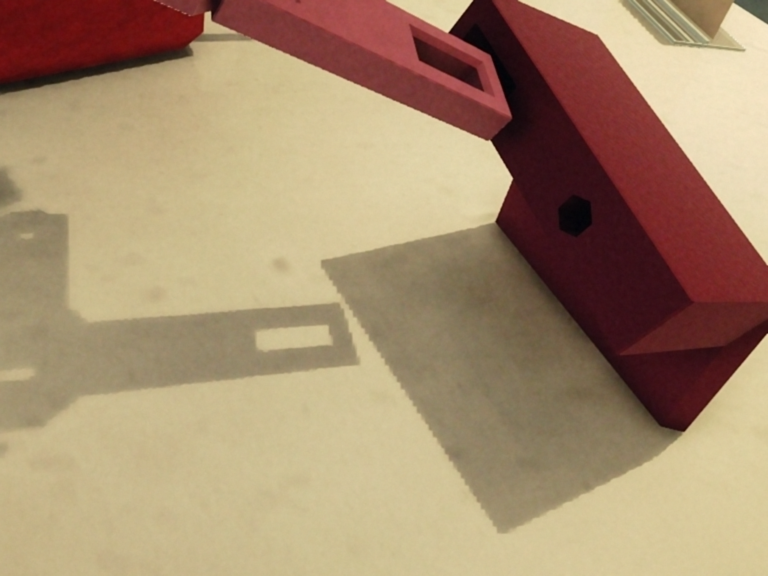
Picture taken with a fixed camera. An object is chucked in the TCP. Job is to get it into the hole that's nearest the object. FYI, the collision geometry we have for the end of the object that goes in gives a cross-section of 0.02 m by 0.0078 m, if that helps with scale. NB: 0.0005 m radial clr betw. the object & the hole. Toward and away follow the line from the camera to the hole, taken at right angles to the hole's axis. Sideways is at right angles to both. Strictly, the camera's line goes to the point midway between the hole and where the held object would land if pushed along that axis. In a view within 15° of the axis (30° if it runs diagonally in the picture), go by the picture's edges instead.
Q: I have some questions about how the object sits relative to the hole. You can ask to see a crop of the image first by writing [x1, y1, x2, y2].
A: [270, 0, 720, 450]
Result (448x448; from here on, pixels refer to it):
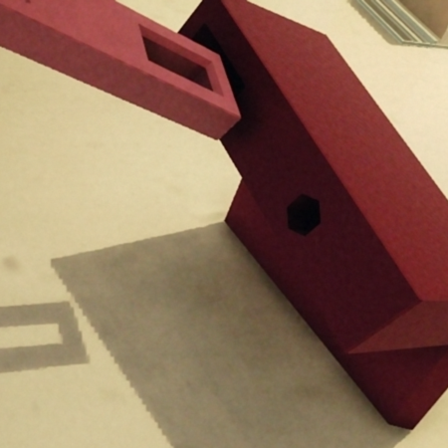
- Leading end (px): (218, 97)
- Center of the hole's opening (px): (212, 68)
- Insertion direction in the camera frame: [0.75, 0.01, 0.66]
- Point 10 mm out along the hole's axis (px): (182, 58)
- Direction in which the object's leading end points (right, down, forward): [0.80, 0.20, 0.56]
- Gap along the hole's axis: 4 mm
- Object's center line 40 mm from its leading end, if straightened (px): (76, 58)
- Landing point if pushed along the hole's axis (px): (229, 100)
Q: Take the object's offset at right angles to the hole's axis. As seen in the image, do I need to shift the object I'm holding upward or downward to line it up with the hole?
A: upward
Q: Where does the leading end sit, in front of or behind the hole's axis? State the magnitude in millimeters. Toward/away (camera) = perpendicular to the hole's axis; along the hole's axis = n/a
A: In front, 8 mm
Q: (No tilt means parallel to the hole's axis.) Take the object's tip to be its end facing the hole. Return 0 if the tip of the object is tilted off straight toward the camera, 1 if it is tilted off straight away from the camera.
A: 0
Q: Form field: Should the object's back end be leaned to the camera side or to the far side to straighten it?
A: The back end should be leaned 10.6° to the camera side.
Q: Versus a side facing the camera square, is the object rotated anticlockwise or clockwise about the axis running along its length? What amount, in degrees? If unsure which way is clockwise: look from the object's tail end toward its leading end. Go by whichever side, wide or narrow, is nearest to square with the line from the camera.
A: Clockwise, 30.5°
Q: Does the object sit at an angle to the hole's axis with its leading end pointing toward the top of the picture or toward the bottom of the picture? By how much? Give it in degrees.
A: Down, 7.6°
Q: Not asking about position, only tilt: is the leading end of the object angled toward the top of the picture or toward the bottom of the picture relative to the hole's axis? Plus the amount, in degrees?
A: Down, 7.6°
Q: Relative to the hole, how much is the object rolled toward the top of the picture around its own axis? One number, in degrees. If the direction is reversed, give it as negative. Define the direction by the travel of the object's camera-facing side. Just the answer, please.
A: -3.9
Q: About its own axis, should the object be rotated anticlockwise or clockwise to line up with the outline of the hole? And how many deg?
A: Anticlockwise, 3.9°
